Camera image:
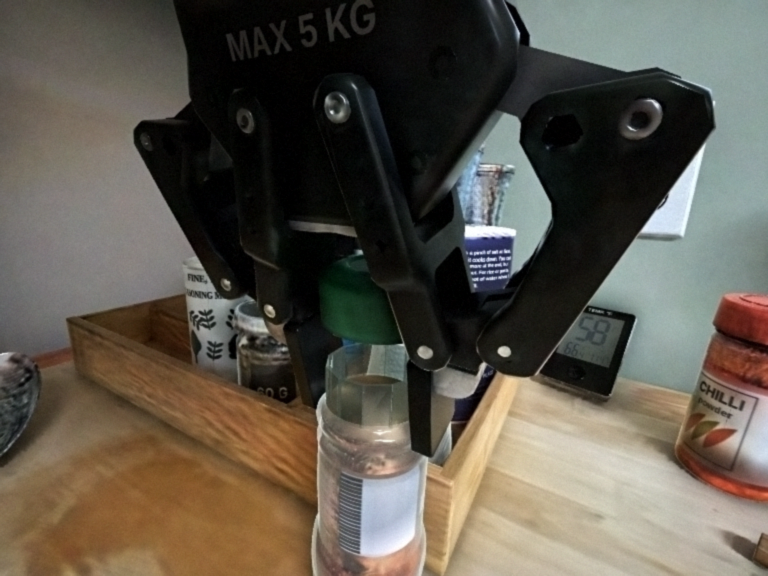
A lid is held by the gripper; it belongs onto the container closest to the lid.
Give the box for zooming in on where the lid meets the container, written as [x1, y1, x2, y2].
[330, 270, 500, 440]
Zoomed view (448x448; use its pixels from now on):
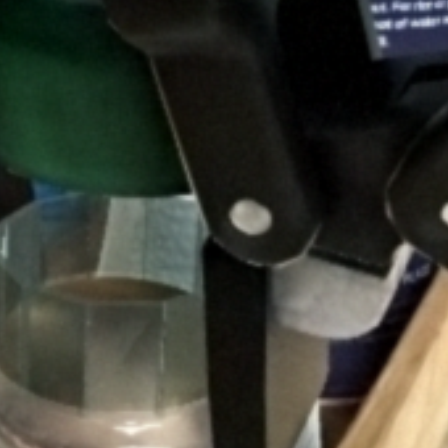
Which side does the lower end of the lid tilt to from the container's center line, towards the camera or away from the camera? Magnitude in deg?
5 deg away
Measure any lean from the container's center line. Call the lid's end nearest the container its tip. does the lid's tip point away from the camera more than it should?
yes
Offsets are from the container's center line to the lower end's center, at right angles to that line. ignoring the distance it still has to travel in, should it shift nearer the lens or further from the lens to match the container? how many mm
nearer the lens, 2.6 mm
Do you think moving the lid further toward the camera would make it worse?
No
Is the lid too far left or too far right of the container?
right
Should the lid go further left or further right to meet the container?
left
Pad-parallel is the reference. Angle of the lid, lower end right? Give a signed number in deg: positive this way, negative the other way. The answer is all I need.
-1
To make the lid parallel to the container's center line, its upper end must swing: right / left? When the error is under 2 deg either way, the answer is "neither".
neither
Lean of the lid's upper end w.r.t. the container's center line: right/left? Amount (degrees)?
1 deg left
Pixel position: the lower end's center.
(132, 126)
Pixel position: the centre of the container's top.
(122, 240)
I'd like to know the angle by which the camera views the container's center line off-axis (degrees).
64
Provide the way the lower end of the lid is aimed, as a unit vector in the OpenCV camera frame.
[-0.03, 0.94, 0.33]
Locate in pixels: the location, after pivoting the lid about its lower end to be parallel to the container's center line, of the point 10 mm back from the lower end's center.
(135, 51)
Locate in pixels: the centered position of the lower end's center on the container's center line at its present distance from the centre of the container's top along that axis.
(126, 132)
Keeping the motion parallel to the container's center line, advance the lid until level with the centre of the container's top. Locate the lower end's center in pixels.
(127, 231)
